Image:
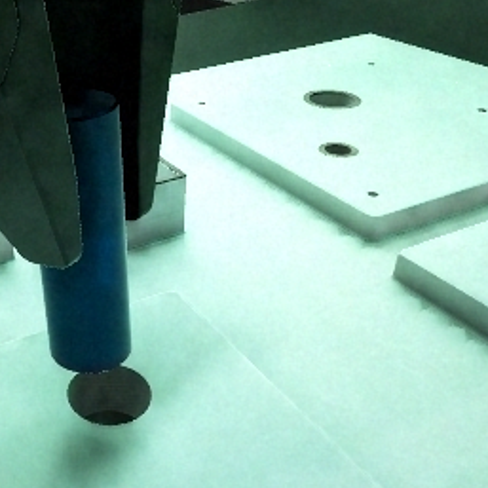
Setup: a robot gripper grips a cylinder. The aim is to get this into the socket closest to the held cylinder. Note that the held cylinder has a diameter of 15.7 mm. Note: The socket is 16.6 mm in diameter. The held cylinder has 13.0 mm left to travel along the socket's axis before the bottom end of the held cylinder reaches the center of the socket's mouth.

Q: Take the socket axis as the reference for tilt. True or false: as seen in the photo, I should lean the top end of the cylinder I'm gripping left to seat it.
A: False
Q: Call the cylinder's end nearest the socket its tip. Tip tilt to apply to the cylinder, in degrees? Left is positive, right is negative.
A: +3°
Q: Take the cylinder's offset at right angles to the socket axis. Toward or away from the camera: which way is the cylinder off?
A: Toward the camera
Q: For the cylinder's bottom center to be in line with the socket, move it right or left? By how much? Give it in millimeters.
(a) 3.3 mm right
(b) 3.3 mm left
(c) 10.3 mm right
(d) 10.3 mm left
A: a
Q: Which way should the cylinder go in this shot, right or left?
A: It should go right.
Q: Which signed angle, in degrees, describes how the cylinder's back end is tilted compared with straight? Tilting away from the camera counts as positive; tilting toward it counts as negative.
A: +3°
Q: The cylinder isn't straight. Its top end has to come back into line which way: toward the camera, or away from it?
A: toward
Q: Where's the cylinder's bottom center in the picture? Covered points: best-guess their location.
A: (90, 348)
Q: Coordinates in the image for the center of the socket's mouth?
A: (108, 392)
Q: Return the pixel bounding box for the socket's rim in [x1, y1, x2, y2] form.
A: [67, 363, 151, 424]
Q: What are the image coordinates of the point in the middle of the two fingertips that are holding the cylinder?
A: (89, 235)
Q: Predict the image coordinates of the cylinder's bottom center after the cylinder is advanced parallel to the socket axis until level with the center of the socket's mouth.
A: (92, 398)
